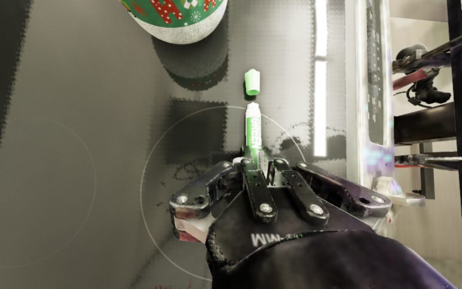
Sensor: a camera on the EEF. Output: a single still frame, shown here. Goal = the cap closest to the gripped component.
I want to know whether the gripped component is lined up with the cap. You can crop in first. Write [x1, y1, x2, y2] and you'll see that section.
[200, 80, 300, 180]
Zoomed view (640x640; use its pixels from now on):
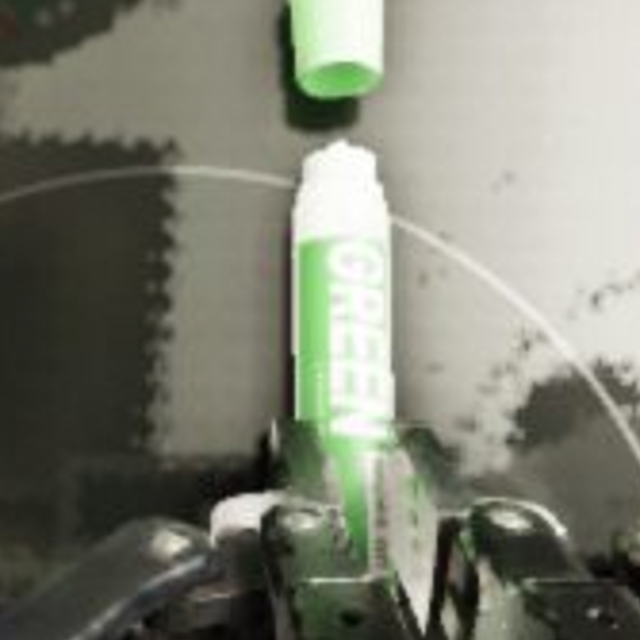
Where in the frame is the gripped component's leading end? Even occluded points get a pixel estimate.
[338, 142]
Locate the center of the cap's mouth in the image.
[338, 80]
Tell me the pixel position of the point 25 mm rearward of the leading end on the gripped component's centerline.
[340, 269]
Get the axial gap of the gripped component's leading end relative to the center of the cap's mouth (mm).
11
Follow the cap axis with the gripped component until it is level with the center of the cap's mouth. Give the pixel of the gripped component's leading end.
[336, 85]
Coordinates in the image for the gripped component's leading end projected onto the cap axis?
[340, 138]
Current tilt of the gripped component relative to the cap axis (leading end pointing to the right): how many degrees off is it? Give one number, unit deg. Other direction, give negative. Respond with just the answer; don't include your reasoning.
1.0
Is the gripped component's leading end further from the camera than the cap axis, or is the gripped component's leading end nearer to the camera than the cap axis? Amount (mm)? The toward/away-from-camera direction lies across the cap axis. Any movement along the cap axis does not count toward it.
2 mm further
